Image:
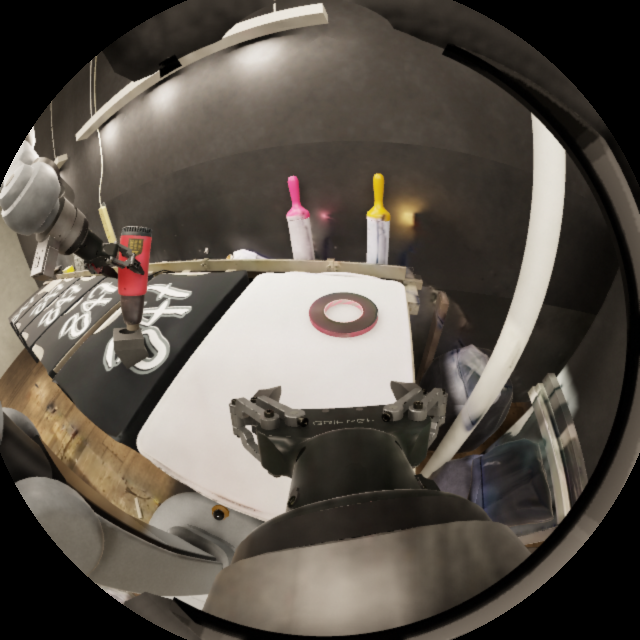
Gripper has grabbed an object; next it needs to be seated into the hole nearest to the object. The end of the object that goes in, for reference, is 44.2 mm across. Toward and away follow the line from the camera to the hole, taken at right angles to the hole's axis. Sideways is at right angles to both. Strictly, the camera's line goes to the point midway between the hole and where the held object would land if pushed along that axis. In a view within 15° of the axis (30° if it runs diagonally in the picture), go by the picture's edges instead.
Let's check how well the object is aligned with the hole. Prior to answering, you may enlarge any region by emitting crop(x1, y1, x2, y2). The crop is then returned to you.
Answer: crop(70, 250, 170, 350)
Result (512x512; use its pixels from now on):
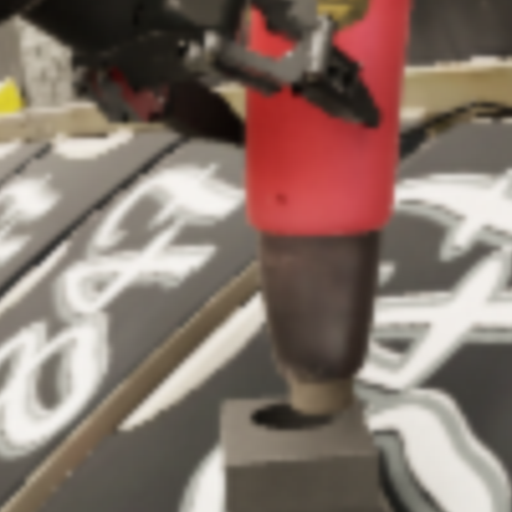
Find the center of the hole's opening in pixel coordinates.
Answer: (297, 415)
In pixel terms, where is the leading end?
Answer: (323, 403)
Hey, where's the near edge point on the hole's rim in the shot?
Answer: (297, 429)
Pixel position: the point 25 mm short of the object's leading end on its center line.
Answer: (320, 349)
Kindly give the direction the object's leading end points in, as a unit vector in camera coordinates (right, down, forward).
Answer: [-0.15, 0.97, 0.20]
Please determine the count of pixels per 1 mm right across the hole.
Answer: 2.0
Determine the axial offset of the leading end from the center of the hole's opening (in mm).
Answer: 3.9
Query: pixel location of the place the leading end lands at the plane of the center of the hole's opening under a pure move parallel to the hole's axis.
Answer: (323, 412)
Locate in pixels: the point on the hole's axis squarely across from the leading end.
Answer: (296, 406)
